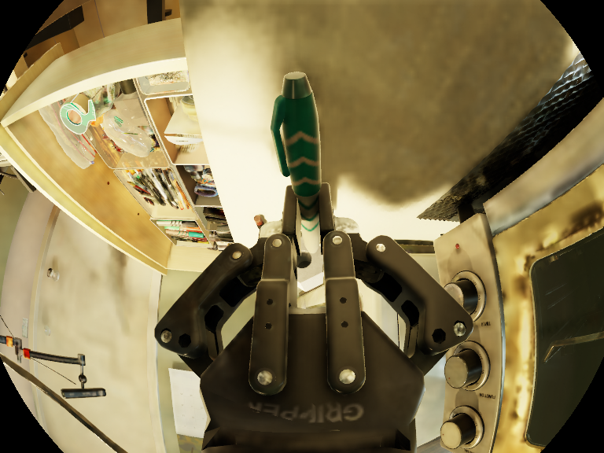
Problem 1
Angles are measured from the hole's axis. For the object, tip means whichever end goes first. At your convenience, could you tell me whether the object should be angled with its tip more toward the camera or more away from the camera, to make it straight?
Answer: Away
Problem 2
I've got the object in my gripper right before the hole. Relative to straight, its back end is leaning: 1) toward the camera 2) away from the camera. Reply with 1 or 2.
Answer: 2
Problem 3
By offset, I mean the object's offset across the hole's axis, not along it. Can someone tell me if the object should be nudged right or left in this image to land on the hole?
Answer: It should be nudged left.
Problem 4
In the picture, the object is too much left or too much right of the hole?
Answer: Too much right
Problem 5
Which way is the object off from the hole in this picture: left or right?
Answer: right
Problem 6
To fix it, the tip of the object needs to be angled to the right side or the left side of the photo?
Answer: It needs to be angled to the right side.
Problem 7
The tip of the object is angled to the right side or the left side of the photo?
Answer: It is angled to the left side.
